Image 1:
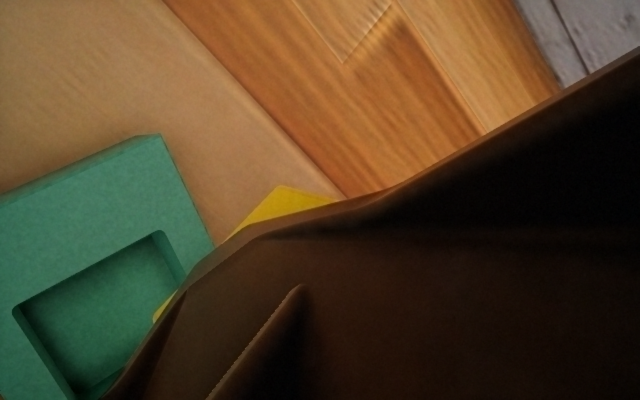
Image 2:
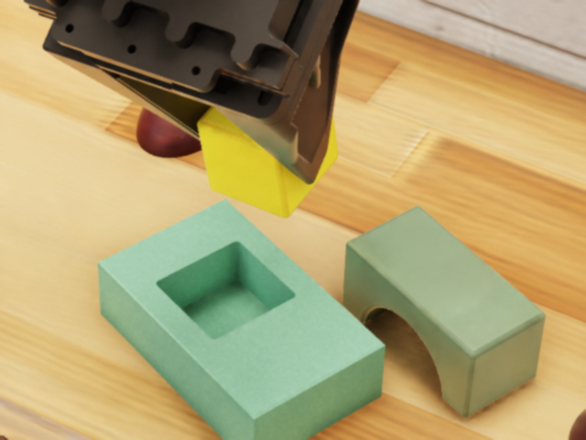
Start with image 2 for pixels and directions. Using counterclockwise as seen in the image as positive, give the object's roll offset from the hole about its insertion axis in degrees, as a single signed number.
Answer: 19

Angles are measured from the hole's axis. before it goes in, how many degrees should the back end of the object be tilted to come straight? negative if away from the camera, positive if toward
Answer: -3°

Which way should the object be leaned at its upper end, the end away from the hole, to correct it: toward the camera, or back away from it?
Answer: Back away from it

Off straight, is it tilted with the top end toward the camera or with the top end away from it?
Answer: Top toward

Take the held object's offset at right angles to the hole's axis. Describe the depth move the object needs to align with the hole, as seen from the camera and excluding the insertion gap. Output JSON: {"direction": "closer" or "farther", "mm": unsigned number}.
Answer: {"direction": "closer", "mm": 15.3}

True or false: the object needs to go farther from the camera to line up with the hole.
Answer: False

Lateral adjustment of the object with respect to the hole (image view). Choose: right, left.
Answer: Left

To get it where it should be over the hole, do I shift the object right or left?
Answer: left

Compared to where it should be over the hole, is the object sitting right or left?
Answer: right

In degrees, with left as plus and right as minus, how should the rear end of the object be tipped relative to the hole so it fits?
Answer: -8°

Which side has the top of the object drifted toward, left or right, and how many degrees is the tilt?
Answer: Left, 8°

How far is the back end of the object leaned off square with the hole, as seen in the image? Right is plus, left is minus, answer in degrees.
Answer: -8°
